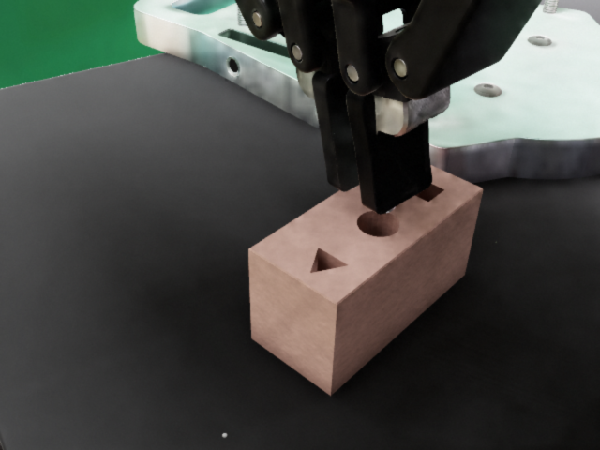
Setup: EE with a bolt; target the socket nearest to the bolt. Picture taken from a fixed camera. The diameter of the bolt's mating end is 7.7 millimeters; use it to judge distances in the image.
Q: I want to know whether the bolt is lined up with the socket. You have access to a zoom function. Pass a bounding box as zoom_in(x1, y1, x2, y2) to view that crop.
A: zoom_in(330, 160, 430, 260)
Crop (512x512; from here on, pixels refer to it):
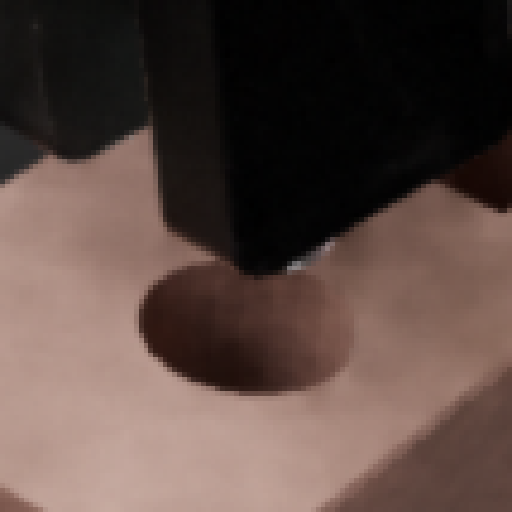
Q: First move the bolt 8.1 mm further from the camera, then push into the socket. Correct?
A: Not yet. That move goes the wrong way. Swing the bolt's back end 10° to the right, pivoting on its leading end. Shift the bolt 8.1 mm nearer to the camera. Then slide it straight in.
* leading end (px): [270, 237]
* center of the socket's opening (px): [248, 325]
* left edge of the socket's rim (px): [137, 313]
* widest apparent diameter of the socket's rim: 224 px
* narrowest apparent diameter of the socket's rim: 135 px
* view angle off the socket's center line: 53°
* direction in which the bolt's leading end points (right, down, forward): [0.15, 0.79, 0.59]
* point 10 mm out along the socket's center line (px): [263, 186]
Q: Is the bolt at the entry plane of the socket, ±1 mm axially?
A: yes
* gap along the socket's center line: 0.7 mm
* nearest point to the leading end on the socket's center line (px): [249, 315]
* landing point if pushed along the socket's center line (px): [269, 246]
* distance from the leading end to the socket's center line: 8.1 mm
